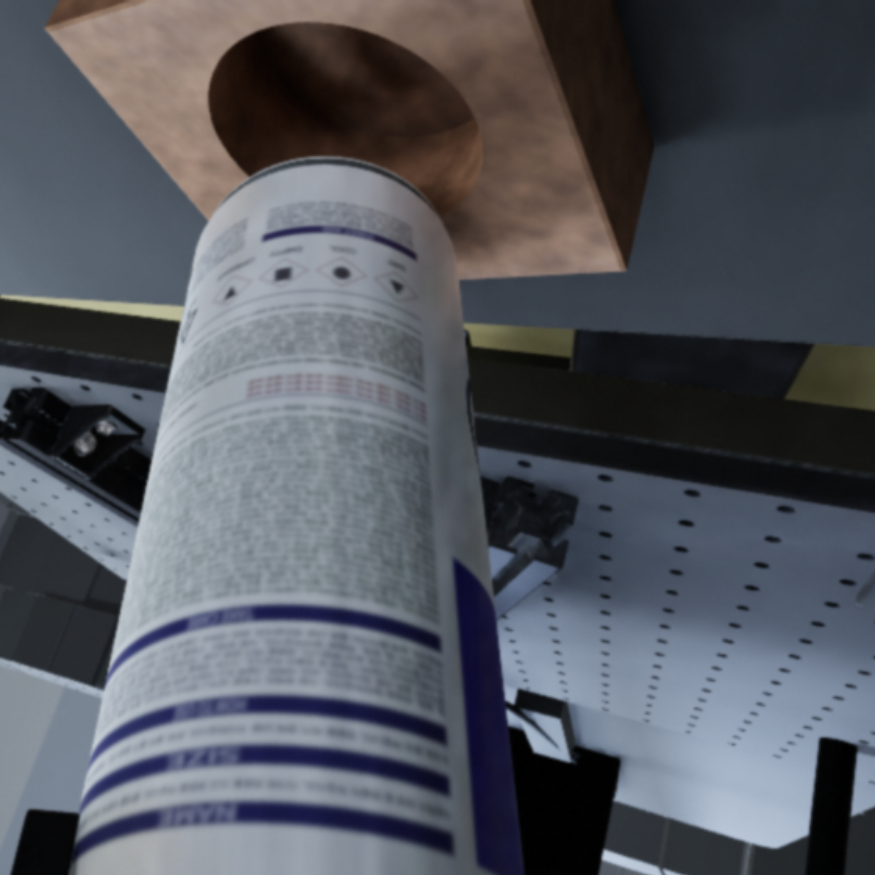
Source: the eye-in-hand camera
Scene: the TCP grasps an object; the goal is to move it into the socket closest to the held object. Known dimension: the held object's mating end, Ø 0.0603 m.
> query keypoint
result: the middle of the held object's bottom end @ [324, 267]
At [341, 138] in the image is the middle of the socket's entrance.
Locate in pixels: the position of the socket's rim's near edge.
[376, 34]

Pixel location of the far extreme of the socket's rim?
[315, 216]

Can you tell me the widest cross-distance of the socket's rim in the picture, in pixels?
285 px

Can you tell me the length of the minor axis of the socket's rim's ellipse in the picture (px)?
190 px

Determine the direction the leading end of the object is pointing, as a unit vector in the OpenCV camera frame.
[0.08, -0.74, 0.67]

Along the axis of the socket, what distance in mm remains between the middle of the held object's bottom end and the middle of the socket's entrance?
17.4 mm

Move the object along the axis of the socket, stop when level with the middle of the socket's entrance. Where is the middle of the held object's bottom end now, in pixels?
[345, 208]

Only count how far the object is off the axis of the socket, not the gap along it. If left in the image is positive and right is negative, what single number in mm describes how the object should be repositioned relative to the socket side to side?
+6.4 mm

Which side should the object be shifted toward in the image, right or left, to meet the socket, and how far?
Left, 6.4 mm

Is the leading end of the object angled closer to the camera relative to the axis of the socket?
no

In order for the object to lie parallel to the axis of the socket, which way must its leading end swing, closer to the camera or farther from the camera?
closer

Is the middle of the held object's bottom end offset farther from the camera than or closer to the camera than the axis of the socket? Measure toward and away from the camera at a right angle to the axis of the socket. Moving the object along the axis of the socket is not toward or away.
farther

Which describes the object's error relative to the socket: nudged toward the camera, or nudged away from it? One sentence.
It's nudged away from the camera.

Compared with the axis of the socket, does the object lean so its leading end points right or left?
left

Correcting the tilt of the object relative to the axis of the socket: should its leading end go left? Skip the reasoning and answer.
no
